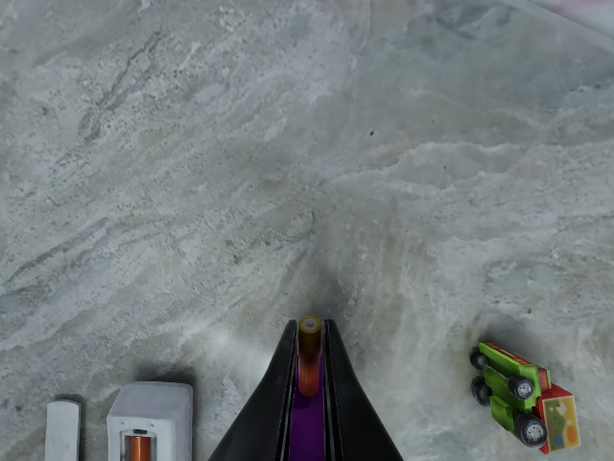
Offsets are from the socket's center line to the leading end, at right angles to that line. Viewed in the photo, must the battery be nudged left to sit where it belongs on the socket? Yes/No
Yes
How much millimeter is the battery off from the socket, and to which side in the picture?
4 mm to the right
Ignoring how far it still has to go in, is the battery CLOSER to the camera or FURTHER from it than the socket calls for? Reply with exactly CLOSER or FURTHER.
FURTHER
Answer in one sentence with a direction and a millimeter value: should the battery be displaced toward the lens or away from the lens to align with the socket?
It should be displaced 3 mm toward the lens.
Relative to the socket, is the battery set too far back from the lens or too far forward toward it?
Too far back from the lens, 3 mm.
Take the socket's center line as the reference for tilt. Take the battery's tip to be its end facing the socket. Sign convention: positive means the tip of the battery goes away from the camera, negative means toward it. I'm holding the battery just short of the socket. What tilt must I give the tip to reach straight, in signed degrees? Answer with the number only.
-7
